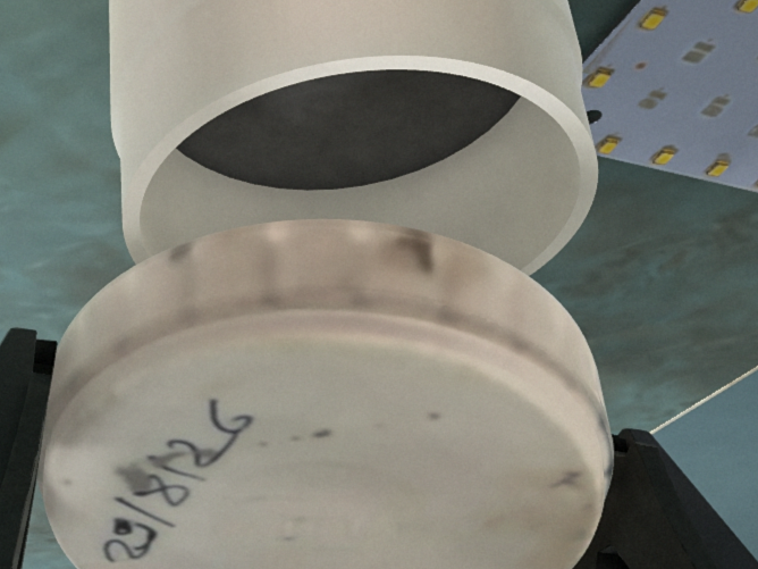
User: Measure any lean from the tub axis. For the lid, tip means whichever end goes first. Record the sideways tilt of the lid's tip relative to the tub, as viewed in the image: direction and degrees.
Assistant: Right, 4°

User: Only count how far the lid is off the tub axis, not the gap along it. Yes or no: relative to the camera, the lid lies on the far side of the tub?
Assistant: Yes

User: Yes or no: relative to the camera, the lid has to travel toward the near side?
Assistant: Yes

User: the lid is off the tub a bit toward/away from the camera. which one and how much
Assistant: away, 13 mm

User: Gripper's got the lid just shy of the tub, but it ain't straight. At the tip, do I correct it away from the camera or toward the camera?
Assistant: Toward

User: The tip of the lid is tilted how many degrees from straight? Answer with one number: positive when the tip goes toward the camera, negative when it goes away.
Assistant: -12°

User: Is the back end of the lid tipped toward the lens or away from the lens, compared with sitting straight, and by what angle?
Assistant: Toward the lens, 12°

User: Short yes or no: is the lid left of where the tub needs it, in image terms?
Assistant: Yes

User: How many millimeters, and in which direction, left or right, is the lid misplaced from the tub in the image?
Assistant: 7 mm, left

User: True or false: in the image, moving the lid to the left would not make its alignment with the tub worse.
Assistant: False
